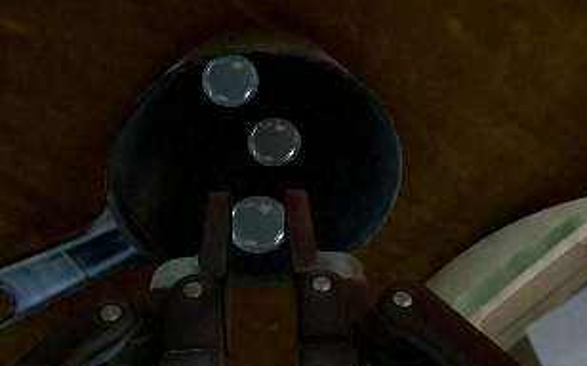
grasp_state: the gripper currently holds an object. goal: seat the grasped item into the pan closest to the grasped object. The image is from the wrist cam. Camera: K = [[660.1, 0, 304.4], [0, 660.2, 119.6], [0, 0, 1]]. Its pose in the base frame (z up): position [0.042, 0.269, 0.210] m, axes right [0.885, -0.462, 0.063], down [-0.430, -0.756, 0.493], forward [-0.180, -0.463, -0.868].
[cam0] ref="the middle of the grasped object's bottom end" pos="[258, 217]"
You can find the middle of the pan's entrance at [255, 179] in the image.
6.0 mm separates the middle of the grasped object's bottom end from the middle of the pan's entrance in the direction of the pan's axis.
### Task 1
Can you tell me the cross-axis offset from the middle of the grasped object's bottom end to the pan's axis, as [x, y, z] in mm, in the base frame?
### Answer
[4.2, 9.2, 0.0]

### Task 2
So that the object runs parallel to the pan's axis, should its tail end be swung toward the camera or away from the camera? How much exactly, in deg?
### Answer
away, 2.0°

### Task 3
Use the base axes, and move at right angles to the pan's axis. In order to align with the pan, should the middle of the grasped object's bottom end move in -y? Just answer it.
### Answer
no

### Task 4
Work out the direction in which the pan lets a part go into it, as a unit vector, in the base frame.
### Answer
[0.00, 0.00, -1.00]

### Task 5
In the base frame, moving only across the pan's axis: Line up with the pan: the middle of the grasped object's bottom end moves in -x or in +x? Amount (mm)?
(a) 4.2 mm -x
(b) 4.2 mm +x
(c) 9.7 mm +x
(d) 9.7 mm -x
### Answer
b

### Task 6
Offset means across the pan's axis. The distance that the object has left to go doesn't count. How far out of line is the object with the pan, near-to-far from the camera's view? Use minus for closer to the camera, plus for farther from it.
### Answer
+10.1 mm

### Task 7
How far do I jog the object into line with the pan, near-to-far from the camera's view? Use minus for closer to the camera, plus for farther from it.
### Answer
-10.1 mm

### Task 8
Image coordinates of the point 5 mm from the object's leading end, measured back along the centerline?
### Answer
[258, 227]

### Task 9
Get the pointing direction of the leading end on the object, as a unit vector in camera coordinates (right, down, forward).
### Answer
[-0.07, -0.46, 0.88]

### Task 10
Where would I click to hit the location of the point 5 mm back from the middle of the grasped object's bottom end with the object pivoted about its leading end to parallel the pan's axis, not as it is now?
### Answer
[258, 228]

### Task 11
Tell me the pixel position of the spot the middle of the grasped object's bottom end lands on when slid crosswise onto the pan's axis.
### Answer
[255, 190]

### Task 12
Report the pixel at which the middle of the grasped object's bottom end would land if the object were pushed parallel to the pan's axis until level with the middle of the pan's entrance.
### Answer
[258, 206]
